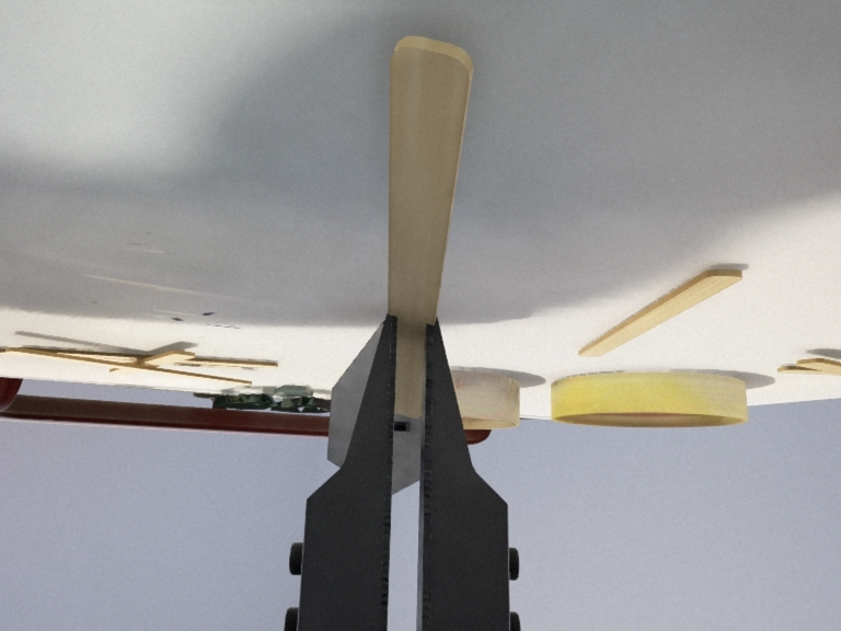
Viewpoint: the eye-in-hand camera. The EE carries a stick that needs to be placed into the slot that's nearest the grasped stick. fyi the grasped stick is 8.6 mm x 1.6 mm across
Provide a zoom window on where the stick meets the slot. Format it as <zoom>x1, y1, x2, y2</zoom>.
<zoom>360, 330, 470, 440</zoom>
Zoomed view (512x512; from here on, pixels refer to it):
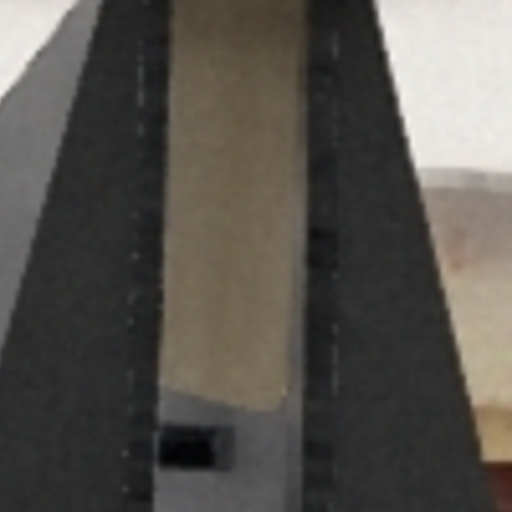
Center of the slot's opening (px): [139, 445]
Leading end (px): [206, 383]
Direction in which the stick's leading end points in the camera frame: [-0.05, 0.46, 0.89]
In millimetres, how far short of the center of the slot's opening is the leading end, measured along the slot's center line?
Hard to tell when looking along the axis: roughly 9 to 30 mm. A look from the side would help.
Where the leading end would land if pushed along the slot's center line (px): [199, 416]
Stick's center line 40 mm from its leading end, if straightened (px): [222, 302]
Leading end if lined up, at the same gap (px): [137, 415]
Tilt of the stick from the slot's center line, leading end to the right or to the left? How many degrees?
Left, 0.5 deg
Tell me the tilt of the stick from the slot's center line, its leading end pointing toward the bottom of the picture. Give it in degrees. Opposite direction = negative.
14.2
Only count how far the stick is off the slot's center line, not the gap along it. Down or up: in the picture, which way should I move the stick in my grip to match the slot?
down
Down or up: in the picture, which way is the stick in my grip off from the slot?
up
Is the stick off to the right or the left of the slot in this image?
The right
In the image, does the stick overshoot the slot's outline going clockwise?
Yes.
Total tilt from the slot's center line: 14.3 deg
